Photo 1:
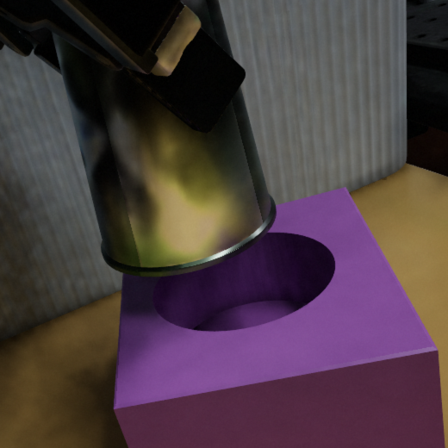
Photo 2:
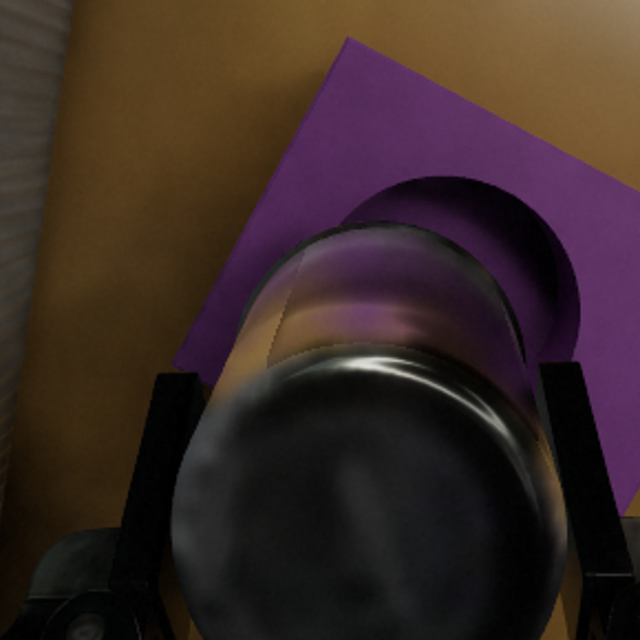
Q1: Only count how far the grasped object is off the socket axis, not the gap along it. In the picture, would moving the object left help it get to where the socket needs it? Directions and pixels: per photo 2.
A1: No

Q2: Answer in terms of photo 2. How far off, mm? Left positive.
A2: 15.6 mm

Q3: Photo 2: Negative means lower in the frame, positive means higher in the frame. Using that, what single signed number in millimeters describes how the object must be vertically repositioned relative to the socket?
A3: +8.8 mm
